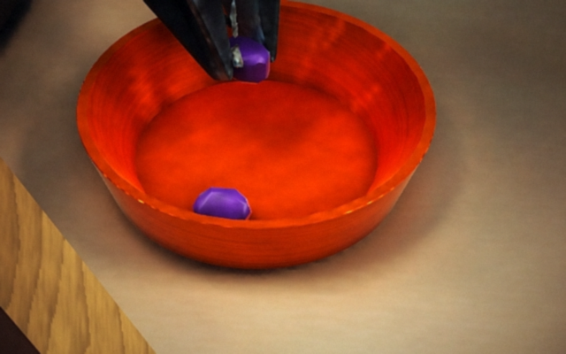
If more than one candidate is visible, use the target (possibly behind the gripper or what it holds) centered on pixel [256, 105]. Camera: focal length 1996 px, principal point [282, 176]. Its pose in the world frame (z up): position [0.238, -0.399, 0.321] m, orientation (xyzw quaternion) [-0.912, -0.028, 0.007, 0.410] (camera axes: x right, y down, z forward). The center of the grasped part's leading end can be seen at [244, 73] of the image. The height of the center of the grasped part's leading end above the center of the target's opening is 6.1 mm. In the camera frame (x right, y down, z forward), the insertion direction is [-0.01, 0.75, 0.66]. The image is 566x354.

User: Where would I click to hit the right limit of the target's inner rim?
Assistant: [424, 105]
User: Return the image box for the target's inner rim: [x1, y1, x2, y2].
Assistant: [90, 5, 424, 218]
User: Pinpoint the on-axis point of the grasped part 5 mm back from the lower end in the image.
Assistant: [244, 58]
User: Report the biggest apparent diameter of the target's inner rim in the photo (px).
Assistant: 335
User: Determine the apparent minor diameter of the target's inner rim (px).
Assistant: 213
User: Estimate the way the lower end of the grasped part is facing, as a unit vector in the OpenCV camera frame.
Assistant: [-0.04, 0.80, 0.60]
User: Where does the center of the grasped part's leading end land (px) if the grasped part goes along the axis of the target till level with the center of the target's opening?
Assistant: [244, 91]
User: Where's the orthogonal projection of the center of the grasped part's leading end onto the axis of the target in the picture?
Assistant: [256, 87]
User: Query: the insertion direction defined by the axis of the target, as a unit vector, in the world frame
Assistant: [0.00, 0.00, -1.00]
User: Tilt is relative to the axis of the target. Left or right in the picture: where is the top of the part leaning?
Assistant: Right
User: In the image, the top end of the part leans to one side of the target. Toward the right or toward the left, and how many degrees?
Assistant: Toward the right, 2°
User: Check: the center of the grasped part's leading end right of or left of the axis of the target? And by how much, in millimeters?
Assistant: 3.3 mm left
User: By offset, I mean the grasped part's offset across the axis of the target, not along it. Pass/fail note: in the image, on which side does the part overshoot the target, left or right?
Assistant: Left
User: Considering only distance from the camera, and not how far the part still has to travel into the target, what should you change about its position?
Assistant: Move it closer to the camera
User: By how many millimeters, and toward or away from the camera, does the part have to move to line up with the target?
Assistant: 5.8 mm toward the camera.
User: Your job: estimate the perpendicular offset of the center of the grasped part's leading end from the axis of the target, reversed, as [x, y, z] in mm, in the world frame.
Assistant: [3.7, -5.6, 0.0]
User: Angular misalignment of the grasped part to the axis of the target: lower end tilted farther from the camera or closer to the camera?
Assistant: closer
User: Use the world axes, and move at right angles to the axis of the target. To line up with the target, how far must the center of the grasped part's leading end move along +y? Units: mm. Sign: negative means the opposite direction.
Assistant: -5.6
